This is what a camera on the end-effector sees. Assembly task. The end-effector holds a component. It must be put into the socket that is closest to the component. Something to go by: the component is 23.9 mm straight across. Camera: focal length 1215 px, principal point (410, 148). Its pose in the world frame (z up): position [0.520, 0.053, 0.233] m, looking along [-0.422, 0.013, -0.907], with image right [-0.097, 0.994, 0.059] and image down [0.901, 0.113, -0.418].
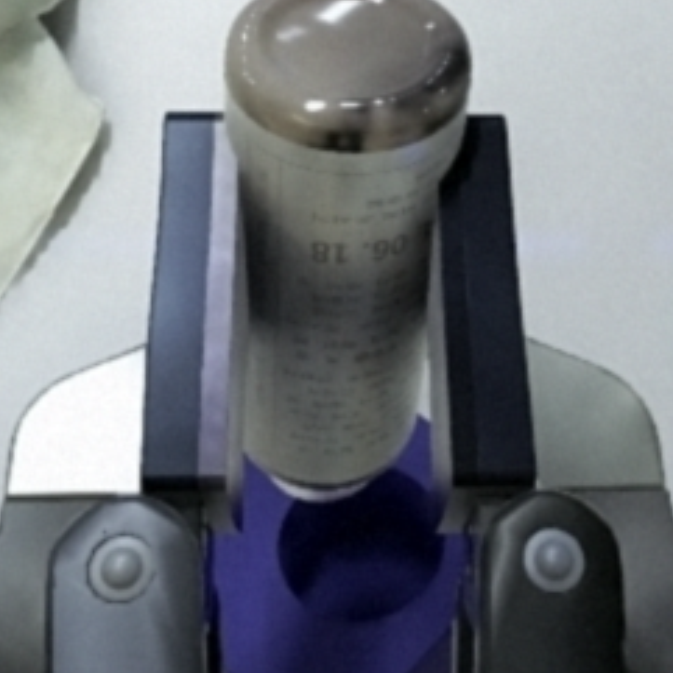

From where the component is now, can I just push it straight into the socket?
No. Tilt the component's rear end 10° to the left, pivoting on its leading end. Move the component 2.4 mm to the right and 1.7 mm toward the viewer. Then push it straight in.

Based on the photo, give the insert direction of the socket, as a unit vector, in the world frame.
[0.34, 0.17, -0.92]

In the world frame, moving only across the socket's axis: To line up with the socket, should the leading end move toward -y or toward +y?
+y

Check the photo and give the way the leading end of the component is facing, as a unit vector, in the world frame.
[0.37, 0.00, -0.93]

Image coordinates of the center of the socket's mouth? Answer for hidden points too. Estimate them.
(361, 539)

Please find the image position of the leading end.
(321, 447)

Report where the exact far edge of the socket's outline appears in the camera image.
(343, 467)

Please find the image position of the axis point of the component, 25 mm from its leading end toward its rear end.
(329, 332)

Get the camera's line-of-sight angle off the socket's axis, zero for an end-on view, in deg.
29

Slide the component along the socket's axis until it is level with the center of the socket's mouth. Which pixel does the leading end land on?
(342, 533)
